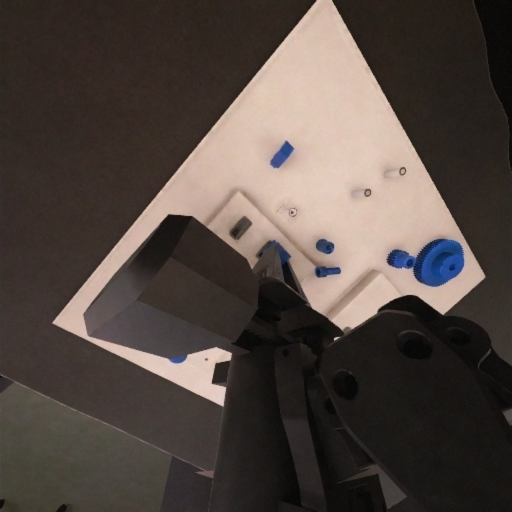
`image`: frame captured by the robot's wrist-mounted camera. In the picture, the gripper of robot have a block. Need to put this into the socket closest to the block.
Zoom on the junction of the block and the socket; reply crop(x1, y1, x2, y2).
crop(220, 190, 320, 290)
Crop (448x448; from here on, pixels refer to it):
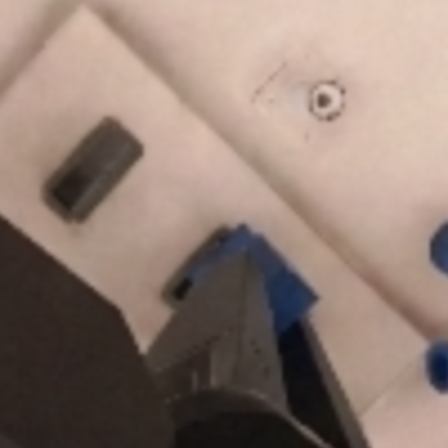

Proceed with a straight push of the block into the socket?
No. Tilt the block's rear end 4.5 deg left and 14.2 deg up in the image, pivoting on its leading end. Shift the block 3.0 mm left and 5.0 mm down in the image. Then guide it straight in.

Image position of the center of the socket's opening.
(211, 278)

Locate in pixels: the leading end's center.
(226, 259)

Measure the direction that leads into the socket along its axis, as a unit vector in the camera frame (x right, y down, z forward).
[-0.15, -0.27, 0.95]

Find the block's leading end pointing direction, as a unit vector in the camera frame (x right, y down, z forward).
[-0.23, -0.49, 0.84]

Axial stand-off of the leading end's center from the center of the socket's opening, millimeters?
Can't tell exactly at this size: about 0 to 5 mm. A closer look would help.

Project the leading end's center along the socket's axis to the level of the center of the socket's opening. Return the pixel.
(224, 257)
